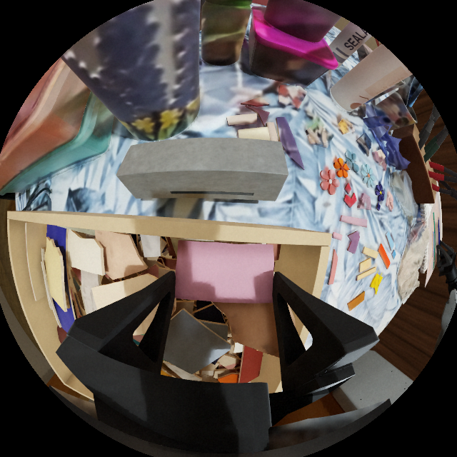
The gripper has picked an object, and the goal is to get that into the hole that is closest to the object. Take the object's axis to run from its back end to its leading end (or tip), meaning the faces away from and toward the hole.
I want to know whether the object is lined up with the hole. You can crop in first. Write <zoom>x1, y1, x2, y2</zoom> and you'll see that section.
<zoom>120, 110, 330, 320</zoom>
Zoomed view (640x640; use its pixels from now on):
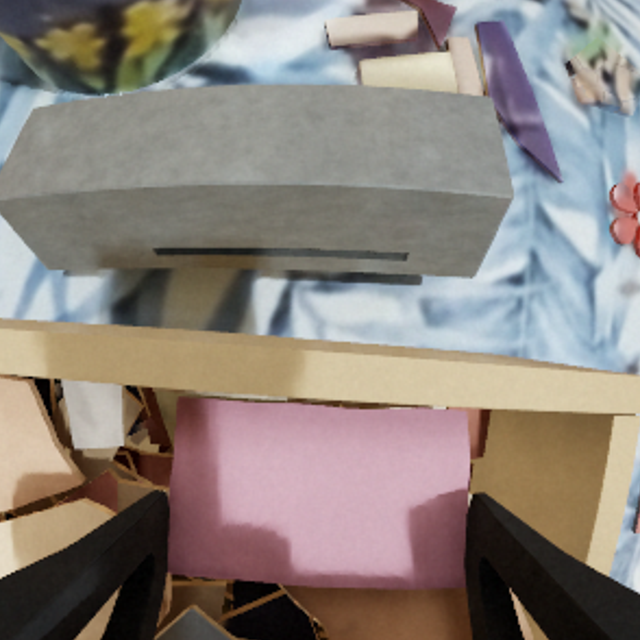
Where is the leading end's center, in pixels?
(321, 404)
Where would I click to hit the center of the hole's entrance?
(276, 252)
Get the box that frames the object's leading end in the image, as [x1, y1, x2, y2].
[177, 396, 466, 409]
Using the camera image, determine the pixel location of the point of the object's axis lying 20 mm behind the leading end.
(318, 490)
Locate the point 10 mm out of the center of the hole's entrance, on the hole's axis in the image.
(273, 284)
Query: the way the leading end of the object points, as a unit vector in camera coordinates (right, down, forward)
[0.04, -0.98, 0.20]
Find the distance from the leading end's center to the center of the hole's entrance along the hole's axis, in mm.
42
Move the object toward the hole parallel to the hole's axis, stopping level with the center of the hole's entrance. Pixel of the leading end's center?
(329, 251)
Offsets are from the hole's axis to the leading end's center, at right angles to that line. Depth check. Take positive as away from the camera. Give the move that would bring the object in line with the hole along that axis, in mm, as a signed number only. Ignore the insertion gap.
+3
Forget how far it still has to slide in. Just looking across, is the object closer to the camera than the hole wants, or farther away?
closer
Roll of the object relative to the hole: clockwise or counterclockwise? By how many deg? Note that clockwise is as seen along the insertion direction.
1° clockwise
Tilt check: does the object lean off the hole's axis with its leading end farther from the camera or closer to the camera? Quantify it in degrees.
9° closer
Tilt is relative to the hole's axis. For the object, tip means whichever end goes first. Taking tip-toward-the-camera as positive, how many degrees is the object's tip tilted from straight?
9 degrees
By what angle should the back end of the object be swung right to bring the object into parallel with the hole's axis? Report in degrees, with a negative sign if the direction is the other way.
-1
